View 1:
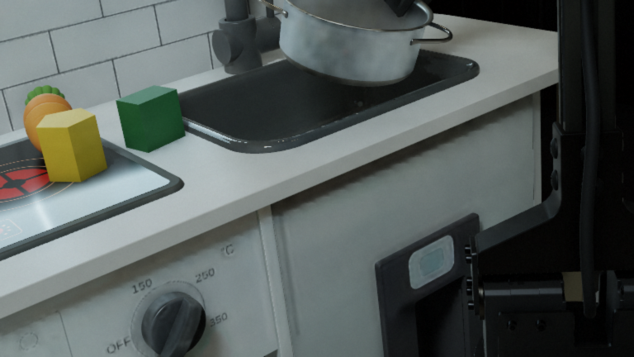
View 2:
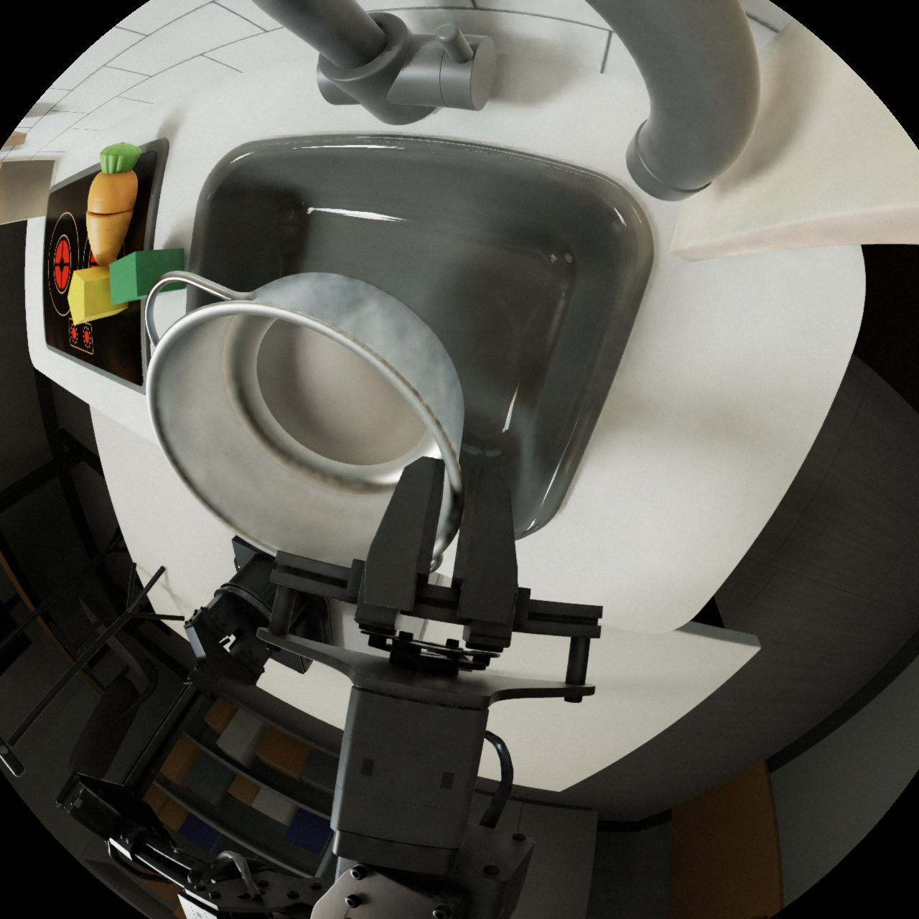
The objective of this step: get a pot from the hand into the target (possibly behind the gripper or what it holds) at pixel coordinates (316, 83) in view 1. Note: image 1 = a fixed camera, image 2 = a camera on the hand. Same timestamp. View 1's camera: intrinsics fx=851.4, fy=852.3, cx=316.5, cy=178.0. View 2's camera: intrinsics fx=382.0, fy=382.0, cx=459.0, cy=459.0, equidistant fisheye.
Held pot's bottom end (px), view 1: [345, 61]
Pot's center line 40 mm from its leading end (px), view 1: [354, 15]
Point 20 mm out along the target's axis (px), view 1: [313, 60]
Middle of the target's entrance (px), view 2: [343, 322]
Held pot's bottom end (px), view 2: [338, 393]
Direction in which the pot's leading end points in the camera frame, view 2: [0.14, -0.67, 0.73]
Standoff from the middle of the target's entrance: 19.7 mm
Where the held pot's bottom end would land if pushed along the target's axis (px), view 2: [359, 381]
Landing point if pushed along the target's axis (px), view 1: [347, 84]
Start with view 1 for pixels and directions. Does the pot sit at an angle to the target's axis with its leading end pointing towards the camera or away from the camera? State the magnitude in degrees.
Away, 7°
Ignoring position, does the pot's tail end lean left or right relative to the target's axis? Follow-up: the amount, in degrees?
Right, 16°
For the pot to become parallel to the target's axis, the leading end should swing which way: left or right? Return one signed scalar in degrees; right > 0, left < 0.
16
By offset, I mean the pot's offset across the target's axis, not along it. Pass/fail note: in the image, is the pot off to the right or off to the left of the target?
Off to the right
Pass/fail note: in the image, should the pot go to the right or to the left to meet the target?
To the left
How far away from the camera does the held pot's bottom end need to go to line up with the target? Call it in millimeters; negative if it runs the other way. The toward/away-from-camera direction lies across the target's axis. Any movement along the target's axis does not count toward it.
13.0
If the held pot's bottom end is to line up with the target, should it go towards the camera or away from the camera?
Away
